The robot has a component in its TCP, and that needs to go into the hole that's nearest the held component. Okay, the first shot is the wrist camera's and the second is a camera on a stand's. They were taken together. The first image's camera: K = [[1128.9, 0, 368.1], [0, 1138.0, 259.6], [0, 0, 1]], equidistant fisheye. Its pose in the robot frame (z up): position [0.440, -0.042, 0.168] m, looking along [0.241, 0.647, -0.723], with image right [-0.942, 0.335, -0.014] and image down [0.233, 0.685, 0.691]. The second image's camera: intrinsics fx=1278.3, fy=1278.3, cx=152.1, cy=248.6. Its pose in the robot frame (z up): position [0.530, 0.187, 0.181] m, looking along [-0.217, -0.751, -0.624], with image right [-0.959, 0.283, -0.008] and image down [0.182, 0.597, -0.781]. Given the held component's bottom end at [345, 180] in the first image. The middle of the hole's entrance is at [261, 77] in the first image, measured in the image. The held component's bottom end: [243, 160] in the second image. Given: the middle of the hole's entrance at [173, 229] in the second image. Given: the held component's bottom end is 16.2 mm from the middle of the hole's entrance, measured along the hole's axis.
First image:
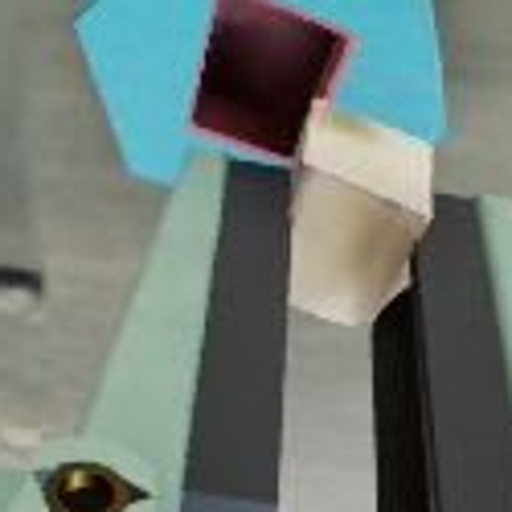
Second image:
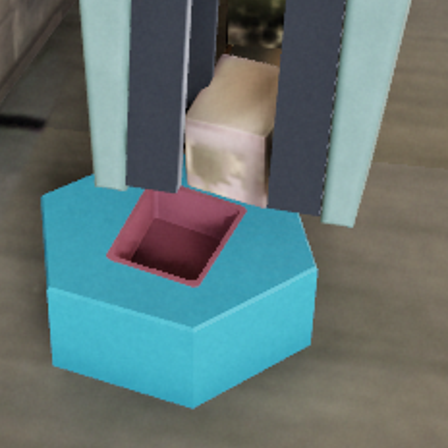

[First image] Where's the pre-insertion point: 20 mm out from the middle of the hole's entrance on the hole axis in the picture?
[245, 180]
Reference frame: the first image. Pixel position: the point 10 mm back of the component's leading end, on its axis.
[342, 241]
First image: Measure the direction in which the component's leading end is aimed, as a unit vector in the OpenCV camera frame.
[0.01, -0.71, 0.70]
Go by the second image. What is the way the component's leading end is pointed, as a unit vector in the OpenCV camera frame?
[0.01, 0.76, 0.65]
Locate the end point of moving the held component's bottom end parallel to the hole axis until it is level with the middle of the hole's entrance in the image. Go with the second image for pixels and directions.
[239, 242]
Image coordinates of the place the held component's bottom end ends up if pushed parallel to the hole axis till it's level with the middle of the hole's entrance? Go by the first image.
[349, 97]
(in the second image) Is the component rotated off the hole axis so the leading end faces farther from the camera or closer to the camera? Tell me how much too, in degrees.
farther, 1.6°
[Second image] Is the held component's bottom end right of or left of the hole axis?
right
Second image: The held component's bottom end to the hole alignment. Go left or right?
left
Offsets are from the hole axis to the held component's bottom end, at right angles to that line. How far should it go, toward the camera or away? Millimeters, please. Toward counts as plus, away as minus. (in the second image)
-3.1 mm
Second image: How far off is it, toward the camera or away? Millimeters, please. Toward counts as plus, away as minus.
+3.1 mm
